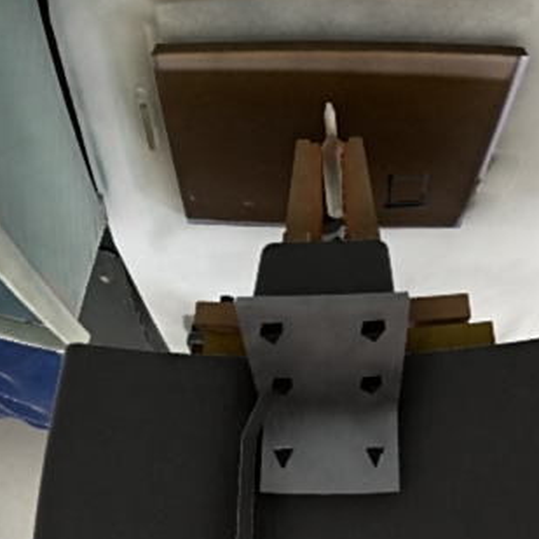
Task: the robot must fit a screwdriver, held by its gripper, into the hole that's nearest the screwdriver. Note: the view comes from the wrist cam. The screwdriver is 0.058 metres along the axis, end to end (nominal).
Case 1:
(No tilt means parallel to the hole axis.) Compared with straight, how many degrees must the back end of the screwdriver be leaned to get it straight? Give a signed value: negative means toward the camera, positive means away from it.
+5°
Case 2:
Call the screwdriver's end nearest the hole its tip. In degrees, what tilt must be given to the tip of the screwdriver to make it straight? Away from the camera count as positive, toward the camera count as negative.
-5°
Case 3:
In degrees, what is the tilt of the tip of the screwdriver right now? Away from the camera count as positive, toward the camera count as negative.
+5°
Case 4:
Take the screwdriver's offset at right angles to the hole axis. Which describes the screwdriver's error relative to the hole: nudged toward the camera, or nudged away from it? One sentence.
It's nudged toward the camera.
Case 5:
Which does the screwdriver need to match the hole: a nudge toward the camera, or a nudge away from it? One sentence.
It needs a nudge away from the camera.
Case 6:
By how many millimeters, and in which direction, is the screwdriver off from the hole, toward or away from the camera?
6.2 mm toward the camera
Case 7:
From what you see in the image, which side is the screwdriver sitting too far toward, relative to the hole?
The right
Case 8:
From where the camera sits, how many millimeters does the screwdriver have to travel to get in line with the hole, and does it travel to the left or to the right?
5.5 mm, to the left
